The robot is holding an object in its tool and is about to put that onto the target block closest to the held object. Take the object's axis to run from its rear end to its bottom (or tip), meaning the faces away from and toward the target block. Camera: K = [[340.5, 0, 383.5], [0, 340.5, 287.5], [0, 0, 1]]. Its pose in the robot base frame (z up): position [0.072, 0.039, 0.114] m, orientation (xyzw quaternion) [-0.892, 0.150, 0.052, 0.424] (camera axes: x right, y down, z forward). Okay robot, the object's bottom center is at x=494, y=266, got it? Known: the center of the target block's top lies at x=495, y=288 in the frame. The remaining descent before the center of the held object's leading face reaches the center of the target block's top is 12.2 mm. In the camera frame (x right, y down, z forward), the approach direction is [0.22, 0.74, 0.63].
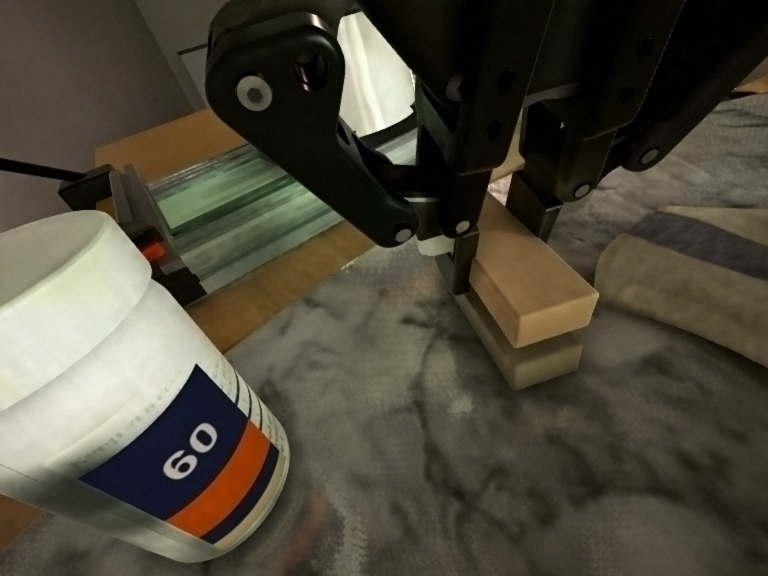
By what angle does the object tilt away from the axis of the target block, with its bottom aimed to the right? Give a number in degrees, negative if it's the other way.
-3
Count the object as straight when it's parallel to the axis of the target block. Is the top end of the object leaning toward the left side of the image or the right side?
Right side
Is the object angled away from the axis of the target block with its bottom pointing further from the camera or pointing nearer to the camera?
Further
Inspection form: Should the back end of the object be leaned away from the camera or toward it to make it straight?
The back end should be leaned 2° away from the camera.
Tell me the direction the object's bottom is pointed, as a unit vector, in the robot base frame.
[-0.03, 0.06, -1.00]
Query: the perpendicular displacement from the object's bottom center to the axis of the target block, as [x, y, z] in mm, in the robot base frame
[0.5, 0.4, 0.0]
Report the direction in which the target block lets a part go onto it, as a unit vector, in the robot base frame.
[0.00, 0.00, -1.00]
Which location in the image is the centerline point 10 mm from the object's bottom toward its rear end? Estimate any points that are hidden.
x=495, y=245
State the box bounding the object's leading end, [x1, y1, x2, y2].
[430, 211, 589, 350]
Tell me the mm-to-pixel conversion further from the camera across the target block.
1.6
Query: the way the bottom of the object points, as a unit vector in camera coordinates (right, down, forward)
[0.17, 0.71, 0.68]
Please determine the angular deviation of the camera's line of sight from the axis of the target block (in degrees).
48
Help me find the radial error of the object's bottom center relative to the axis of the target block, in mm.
0.6
